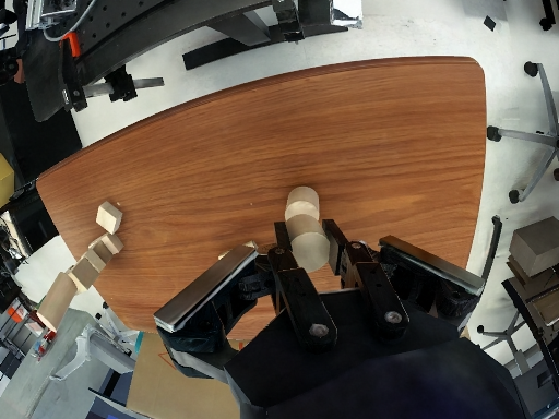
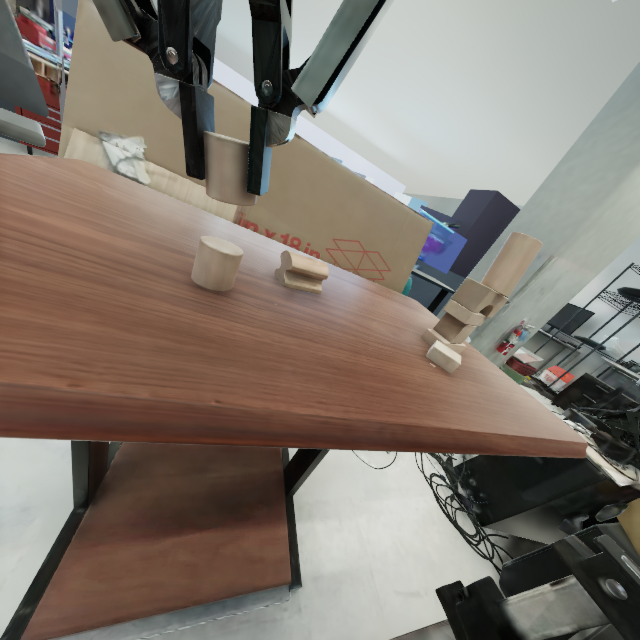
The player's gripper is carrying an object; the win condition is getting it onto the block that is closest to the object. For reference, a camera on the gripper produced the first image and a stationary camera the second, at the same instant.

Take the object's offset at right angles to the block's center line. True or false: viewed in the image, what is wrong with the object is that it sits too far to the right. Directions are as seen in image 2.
False

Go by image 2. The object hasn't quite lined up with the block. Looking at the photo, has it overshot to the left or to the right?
It has overshot to the left.

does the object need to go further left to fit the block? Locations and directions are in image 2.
no

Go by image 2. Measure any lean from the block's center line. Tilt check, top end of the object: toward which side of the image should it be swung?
Right

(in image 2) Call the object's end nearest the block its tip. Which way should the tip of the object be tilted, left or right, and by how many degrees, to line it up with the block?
Left, 13 degrees

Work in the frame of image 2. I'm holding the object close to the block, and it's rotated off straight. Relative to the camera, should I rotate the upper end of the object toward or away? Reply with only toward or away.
away

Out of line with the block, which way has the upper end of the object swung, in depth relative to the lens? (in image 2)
Toward the lens

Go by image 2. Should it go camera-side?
No.

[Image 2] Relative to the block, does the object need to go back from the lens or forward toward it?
Back from the lens, 5 mm.

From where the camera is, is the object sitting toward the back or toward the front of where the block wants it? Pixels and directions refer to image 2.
front
